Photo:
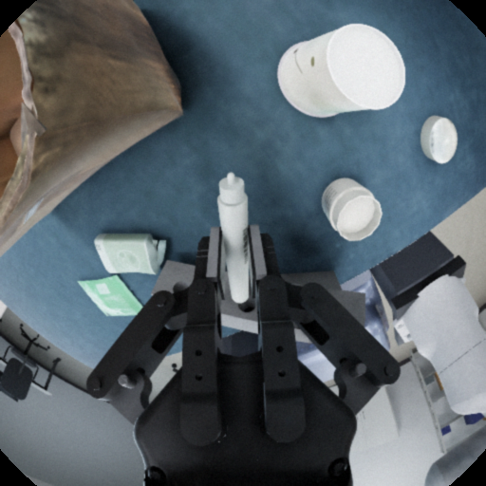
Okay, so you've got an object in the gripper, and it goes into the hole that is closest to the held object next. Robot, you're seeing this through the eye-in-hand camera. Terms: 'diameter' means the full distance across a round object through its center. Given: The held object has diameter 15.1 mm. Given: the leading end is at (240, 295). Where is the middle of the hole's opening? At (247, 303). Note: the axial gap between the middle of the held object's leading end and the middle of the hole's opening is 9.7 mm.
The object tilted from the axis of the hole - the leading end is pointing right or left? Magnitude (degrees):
7 deg left

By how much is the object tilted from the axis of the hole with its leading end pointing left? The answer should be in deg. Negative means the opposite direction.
+7

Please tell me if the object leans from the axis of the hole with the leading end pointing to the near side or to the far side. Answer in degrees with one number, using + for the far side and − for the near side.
-1

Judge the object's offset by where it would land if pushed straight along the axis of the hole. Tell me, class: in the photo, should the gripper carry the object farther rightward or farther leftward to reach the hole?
It should carry it farther rightward.

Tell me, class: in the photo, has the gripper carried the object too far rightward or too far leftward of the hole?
It has carried it too far leftward.

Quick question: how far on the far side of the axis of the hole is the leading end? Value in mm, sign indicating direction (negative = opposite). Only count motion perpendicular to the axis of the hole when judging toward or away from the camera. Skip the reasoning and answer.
+5.5
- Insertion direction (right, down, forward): [0.13, 0.60, 0.79]
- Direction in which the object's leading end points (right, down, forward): [0.03, 0.65, 0.76]
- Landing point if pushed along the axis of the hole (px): (241, 299)
